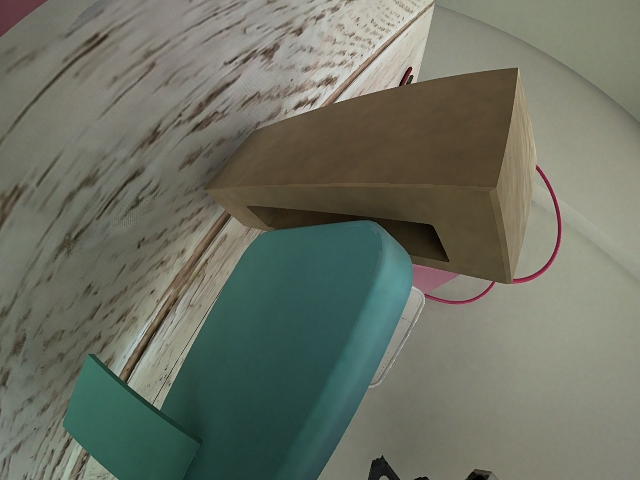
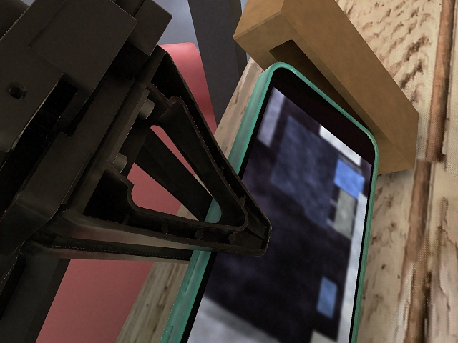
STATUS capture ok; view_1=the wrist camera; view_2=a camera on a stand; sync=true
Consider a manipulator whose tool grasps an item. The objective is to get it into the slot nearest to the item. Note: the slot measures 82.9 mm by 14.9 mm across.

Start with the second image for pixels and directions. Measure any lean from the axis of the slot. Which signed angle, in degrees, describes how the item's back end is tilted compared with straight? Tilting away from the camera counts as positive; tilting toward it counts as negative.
-5°
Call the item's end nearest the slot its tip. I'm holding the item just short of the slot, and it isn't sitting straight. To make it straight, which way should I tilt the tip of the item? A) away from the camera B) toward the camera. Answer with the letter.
B
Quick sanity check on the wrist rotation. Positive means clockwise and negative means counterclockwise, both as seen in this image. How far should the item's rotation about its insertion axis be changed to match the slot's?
11°
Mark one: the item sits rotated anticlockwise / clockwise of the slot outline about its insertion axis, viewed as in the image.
anticlockwise
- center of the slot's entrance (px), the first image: (318, 225)
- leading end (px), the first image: (313, 235)
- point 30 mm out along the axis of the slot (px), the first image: (265, 307)
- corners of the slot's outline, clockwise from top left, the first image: (244, 204), (432, 223), (450, 263), (267, 226)
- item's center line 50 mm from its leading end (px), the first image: (234, 383)
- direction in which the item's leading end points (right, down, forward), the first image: [0.44, -0.84, 0.32]
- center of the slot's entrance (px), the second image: (327, 98)
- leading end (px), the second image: (325, 103)
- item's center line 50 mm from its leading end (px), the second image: (307, 179)
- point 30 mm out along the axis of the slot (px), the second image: (317, 144)
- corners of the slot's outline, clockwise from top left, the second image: (267, 51), (291, 38), (379, 139), (355, 145)
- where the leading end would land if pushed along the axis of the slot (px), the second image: (326, 97)
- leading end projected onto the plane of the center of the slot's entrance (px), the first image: (320, 225)
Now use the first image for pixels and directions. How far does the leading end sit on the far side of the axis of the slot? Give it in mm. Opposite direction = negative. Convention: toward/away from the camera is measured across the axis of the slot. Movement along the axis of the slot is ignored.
-0.8
